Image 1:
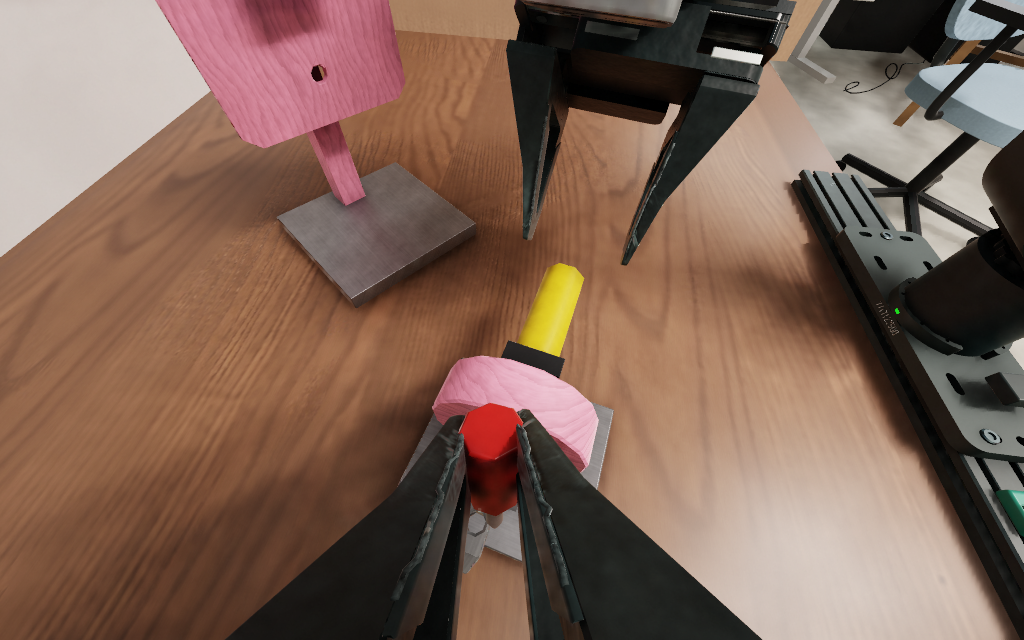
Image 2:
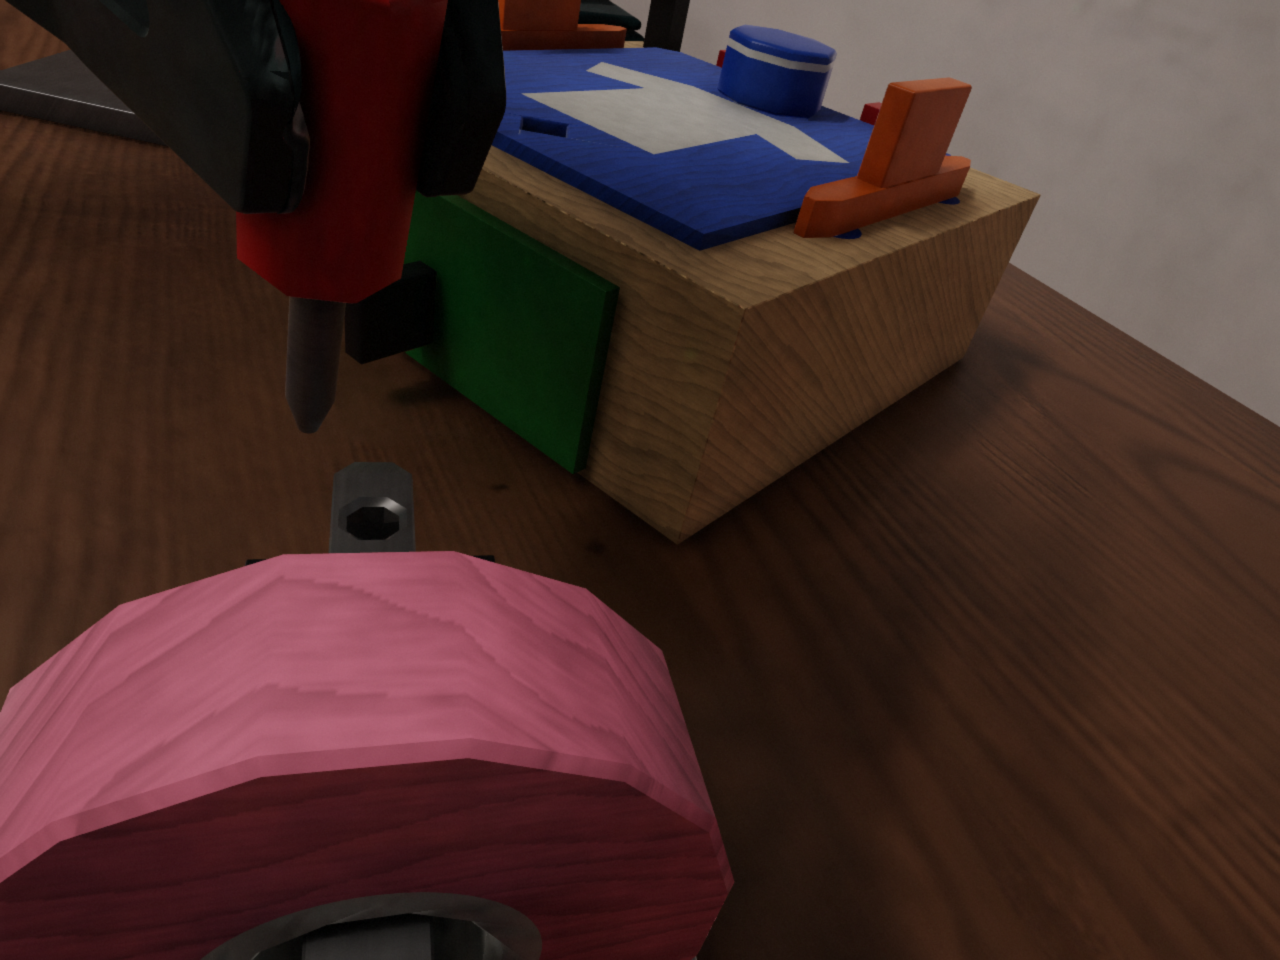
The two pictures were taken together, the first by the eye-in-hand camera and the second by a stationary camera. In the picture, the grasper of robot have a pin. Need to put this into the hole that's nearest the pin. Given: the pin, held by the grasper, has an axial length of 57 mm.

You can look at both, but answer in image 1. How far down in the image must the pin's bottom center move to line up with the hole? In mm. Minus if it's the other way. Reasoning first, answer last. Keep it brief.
Bottom at (494, 524), hole at (475, 521)
Gap along the axis ≈ 15.4 mm
Pushed straight in, it lands at (495, 528)
Its miss has a component of 6.5 px down in the image
Scale that way ≈ 3.09 px/mm
Offset = 6.5 / 3.09 = 2.1 mm
=> -2.1

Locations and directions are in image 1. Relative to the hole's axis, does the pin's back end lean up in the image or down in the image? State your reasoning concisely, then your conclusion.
Bottom at (494, 524)
50 mm back along its center line: (492, 444)
If it were straight, that would be at (492, 506)
The difference has a component of 63.5 px up in the image
At about 4.61 px/mm, that's 63.5 / 4.61 = 13.8 mm
Its back end leans asin(13.8 / 50) = 16° that way, so its bottom points down in the image
=> up
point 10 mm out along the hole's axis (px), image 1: (473, 519)
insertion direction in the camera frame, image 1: [-0.03, 0.56, 0.83]
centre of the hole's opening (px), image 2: (373, 517)
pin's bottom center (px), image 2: (308, 427)
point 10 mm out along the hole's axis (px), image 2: (373, 460)
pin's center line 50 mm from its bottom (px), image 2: (338, 31)
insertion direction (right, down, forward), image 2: [-0.19, 0.78, 0.59]
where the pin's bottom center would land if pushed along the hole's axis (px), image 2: (313, 521)
